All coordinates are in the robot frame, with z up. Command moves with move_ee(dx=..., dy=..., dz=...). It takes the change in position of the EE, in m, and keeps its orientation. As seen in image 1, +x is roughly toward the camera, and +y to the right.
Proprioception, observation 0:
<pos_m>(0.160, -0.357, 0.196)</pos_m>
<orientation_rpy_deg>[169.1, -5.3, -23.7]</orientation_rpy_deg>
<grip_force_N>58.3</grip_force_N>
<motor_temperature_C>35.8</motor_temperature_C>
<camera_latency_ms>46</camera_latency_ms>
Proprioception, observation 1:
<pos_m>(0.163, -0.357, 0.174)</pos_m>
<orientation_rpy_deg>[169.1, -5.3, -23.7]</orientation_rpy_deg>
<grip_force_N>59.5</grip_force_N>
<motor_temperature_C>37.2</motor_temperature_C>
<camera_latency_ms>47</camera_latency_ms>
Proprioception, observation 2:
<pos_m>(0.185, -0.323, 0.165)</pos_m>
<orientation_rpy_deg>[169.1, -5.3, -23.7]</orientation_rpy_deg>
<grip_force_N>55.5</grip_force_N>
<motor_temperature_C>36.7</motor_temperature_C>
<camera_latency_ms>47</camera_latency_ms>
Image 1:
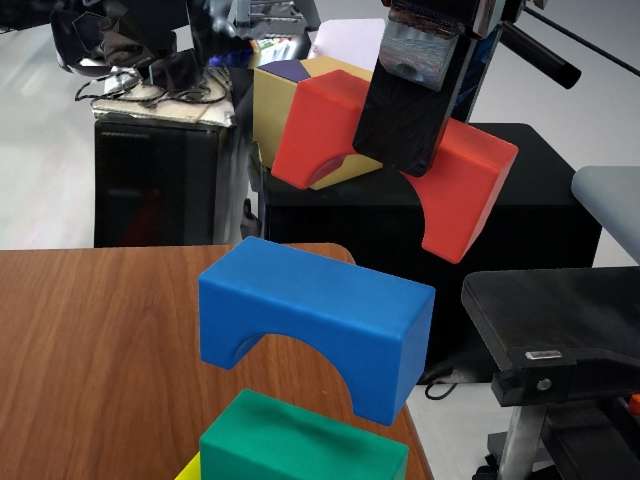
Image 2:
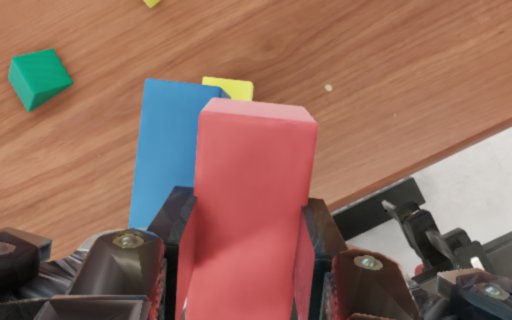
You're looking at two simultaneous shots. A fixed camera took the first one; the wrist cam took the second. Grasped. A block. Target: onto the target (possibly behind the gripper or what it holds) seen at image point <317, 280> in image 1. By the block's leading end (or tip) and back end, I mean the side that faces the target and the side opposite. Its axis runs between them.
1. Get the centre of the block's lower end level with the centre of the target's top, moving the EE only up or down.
move_ee(dx=0.000, dy=0.000, dz=-0.012)
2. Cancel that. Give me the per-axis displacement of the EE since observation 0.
(0.025, 0.034, -0.031)
